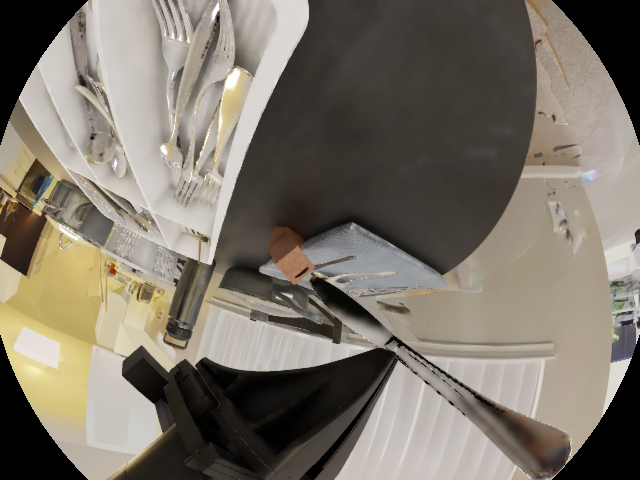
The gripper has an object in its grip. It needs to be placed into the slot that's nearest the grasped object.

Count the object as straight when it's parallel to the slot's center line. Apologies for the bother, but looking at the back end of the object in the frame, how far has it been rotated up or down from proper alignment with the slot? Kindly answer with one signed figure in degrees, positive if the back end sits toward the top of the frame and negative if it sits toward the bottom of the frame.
+4°
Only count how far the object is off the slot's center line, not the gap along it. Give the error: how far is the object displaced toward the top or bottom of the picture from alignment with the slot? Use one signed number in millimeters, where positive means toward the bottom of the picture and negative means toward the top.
-8 mm
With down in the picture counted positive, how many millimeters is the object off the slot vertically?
-8 mm
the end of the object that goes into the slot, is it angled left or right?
left
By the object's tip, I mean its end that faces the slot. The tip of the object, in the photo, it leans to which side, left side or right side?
left
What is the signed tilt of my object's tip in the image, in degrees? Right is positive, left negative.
-6°
